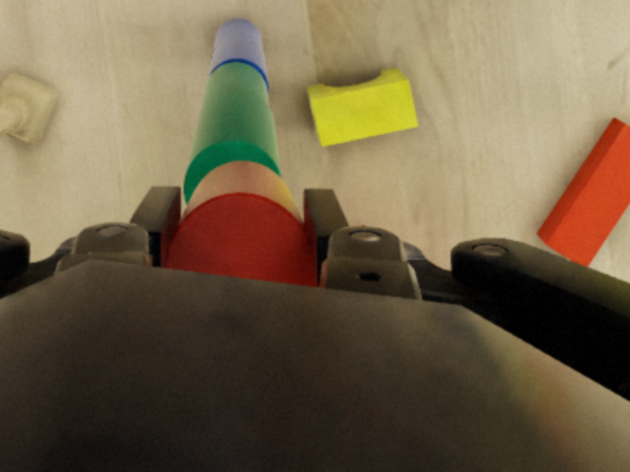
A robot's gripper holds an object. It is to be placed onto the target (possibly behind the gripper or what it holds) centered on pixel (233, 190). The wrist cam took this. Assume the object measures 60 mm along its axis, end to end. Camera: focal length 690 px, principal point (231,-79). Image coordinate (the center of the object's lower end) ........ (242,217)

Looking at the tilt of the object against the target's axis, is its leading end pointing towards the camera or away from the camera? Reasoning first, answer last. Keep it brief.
If it were straight, the object would be seen about 25° from end-on
It's seen about 10° from end-on
Its rear end leans 25 - 10 = 15° towards the camera, so its leading end points away from the camera
=> away

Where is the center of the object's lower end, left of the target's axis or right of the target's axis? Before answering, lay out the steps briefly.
Leading end at (242,217), target at (233,190)
Gap along the axis ≈ 16.6 mm
Pushed straight on, it lands at (242,191)
Its miss has a component of 9.4 px right
Scale that way ≈ 3.39 px/mm
Offset = 9.4 / 3.39 = 2.8 mm
=> right
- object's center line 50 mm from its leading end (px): (240,263)
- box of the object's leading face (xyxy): [188, 160, 296, 276]
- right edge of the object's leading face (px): (296,219)
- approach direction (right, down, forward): [0.02, -0.03, 1.00]
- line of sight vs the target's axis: 23 degrees
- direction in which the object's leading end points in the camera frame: [0.02, 0.23, 0.97]
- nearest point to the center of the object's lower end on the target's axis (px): (232,215)
